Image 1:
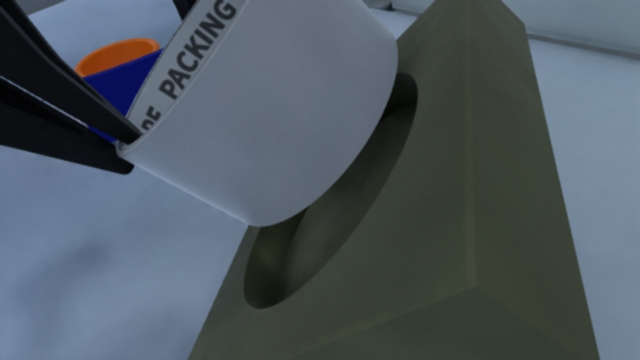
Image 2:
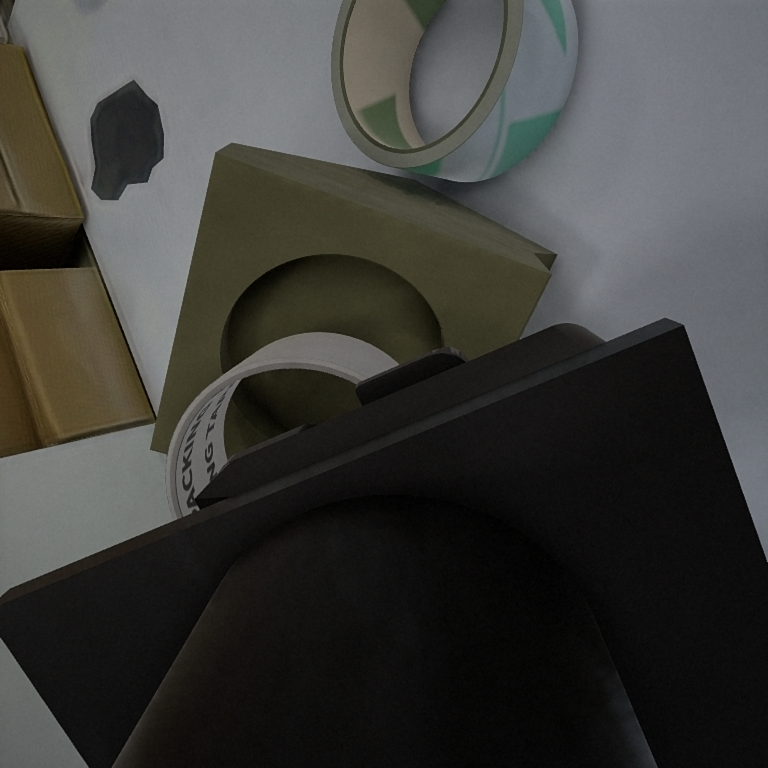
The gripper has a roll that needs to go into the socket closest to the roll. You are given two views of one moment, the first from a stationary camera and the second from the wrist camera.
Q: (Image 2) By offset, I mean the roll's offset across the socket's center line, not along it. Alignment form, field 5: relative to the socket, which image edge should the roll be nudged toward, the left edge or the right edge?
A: Right edge
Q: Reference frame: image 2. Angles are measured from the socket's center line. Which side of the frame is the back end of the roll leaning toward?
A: Left
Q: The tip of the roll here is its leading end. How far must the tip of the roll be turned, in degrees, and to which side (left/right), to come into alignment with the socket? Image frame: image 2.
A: 7 degrees, left
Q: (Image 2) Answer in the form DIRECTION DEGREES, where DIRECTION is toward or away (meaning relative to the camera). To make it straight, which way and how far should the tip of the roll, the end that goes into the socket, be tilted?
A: toward 13
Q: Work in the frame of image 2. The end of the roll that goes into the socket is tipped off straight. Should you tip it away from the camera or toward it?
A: toward
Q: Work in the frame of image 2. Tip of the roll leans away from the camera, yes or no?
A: Yes
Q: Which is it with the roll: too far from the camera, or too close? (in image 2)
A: Too far from the camera, 27 mm.
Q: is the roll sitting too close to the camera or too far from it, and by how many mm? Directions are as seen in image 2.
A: too far from the camera, 27 mm
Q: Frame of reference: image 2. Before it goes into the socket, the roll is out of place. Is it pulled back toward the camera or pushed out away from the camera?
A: Pushed out
